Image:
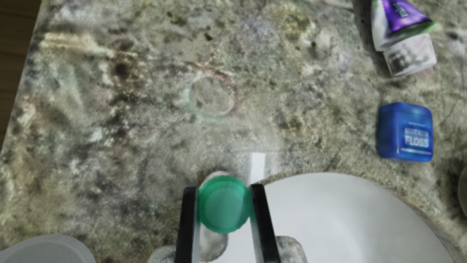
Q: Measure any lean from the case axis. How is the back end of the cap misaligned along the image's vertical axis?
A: Tilted down
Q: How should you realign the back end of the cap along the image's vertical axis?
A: Tilt it up
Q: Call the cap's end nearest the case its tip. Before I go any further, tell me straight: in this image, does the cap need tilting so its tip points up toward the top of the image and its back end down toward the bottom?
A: No
